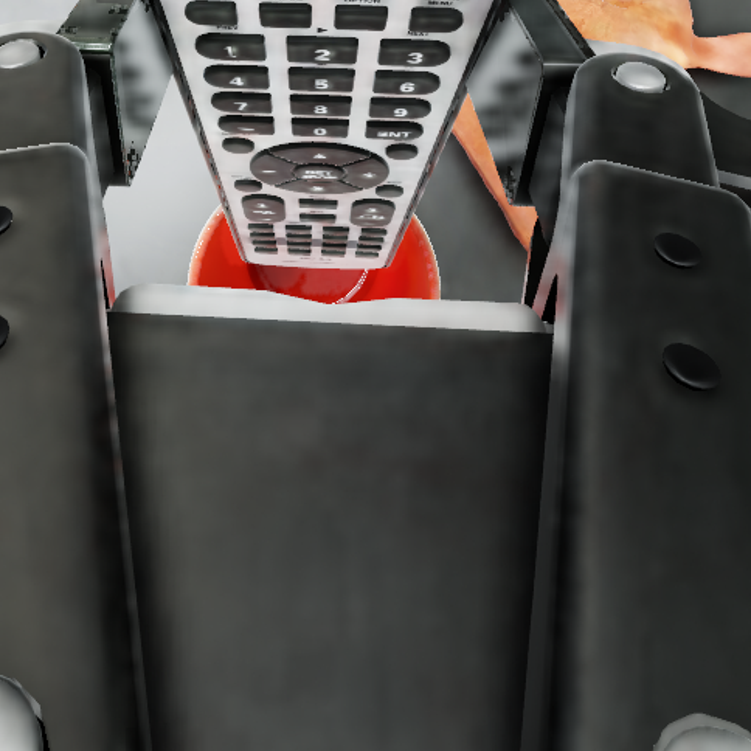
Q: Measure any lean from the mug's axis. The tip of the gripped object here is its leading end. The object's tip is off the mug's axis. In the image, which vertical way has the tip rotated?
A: Down

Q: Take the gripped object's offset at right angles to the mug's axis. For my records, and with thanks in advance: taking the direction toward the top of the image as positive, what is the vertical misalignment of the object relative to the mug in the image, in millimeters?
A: +18 mm

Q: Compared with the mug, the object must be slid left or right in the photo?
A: Left
